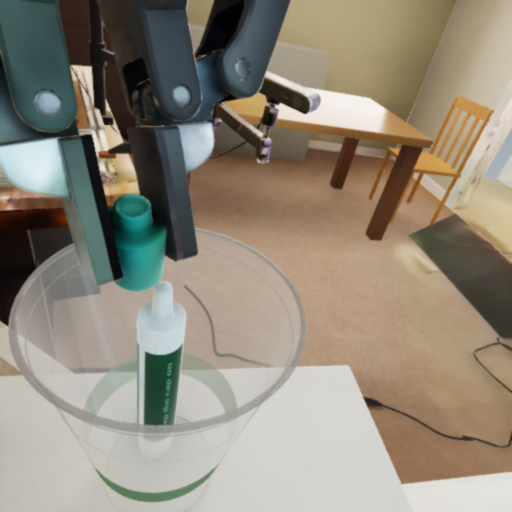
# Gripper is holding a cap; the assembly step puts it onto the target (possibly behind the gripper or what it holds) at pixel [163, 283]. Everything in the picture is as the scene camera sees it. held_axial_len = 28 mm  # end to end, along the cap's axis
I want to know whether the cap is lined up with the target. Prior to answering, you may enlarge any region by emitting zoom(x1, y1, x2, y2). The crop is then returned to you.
zoom(40, 160, 200, 320)
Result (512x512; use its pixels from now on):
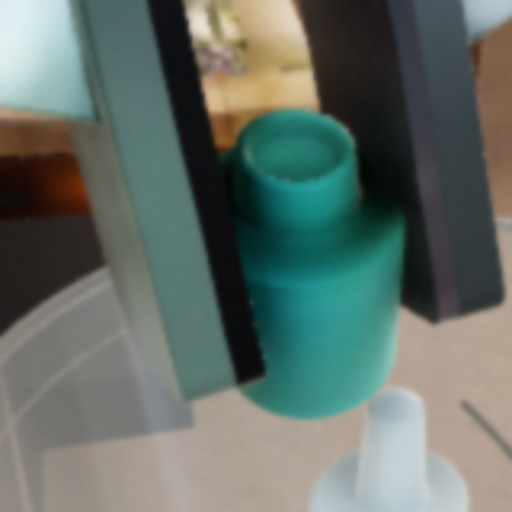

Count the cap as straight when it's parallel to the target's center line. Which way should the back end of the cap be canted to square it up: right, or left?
It should be canted right.

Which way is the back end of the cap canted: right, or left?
It's canted left.

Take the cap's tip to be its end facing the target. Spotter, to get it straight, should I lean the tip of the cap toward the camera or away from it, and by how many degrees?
Toward the camera, 12.7°

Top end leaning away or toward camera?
toward

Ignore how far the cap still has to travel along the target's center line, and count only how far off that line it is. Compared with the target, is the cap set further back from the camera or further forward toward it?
Further forward

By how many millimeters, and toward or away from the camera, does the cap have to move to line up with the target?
2.2 mm away from the camera.

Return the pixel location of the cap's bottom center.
(310, 349)

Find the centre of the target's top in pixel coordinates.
(396, 395)

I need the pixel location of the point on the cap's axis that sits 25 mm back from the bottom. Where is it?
(297, 168)

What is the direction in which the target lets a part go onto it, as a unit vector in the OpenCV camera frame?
[-0.18, 0.80, 0.57]

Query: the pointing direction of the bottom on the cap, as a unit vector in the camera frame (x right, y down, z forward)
[-0.19, 0.65, 0.73]

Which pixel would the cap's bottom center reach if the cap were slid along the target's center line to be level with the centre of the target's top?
(309, 408)
